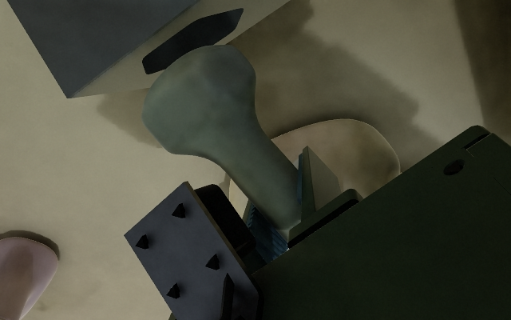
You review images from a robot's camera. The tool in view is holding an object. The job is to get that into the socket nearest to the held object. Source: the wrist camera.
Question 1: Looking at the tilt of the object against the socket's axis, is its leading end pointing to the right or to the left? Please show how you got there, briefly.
Leading end at [173, 70]
50 mm back along its center line: [244, 151]
If it were straight, that would be at [227, 163]
The difference has a component of 20.8 px to the right
At about 2.11 px/mm, that's 20.8 / 2.11 = 9.9 mm
Its back end leans asin(9.9 / 50) = 11° that way, so its leading end points to the left
Answer: left
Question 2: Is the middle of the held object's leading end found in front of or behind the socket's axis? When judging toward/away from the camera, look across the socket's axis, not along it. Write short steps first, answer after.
Leading end at [173, 70], socket at [193, 43]
Gap along the axis ≈ 10.2 mm
Pushed straight in, it lands at [162, 50]
Its miss has a component of 8.4 px toward the viewer
Scale that way ≈ 0.56 px/mm
Offset = 8.4 / 0.56 = 15.0 mm
Answer: in front
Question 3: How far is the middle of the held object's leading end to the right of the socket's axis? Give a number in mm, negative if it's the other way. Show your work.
Leading end at [173, 70], socket at [193, 43]
Gap along the axis ≈ 10.2 mm
Pushed straight in, it lands at [162, 50]
Its miss has a component of 30.8 px to the left
Scale that way ≈ 2.08 px/mm
Offset = 30.8 / 2.08 = 14.8 mm
Answer: -14.8
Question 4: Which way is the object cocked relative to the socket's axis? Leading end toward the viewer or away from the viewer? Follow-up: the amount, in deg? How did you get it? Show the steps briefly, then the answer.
If it were straight, the object would be seen about 78° from end-on
It's seen about 76° from end-on
Its back end leans 78 - 76 = 2° toward the viewer, so its leading end points away from the viewer
Answer: 2° away
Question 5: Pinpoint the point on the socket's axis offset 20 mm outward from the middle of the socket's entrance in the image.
[213, 78]
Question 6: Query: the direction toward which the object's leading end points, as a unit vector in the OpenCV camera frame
[-0.66, -0.75, -0.07]
